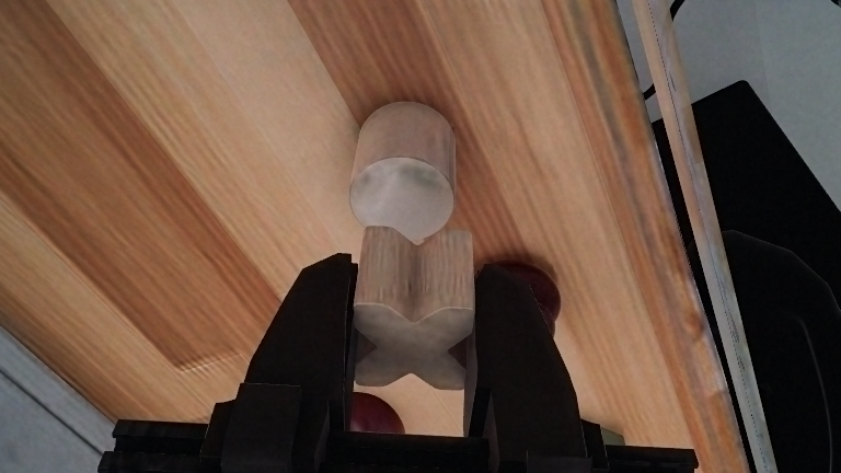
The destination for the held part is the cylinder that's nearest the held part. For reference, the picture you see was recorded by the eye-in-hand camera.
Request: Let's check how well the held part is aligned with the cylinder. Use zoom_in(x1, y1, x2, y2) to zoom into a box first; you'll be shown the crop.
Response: zoom_in(300, 20, 620, 340)
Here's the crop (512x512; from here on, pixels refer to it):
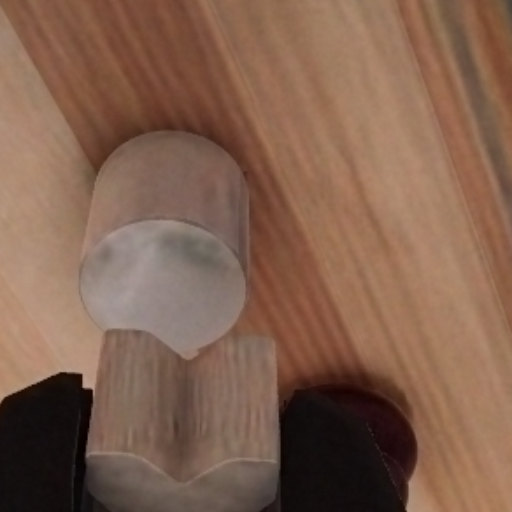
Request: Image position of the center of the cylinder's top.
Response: (163, 290)
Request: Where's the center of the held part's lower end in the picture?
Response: (185, 398)
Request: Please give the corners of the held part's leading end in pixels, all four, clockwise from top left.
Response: (101, 326), (277, 334), (262, 464), (102, 456)
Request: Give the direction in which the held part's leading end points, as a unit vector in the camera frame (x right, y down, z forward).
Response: [0.03, -0.63, 0.77]
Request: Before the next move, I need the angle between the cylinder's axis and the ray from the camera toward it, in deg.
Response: 36°
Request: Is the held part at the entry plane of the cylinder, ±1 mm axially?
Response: No
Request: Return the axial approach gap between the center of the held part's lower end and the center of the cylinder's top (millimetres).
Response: 31.8 mm
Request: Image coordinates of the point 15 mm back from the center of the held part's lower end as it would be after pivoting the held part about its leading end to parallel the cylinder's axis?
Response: (181, 473)
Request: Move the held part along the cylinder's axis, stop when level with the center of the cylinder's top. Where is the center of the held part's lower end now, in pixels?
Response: (193, 271)
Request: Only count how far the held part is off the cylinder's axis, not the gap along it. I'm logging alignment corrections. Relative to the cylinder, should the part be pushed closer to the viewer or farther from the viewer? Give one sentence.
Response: It should be pushed farther from the viewer.
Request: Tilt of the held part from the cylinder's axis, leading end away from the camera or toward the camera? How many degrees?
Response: 0°
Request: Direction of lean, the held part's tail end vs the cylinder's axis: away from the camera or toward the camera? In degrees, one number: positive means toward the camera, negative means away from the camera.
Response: 0
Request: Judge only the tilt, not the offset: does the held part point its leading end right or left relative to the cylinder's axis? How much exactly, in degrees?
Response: 0°
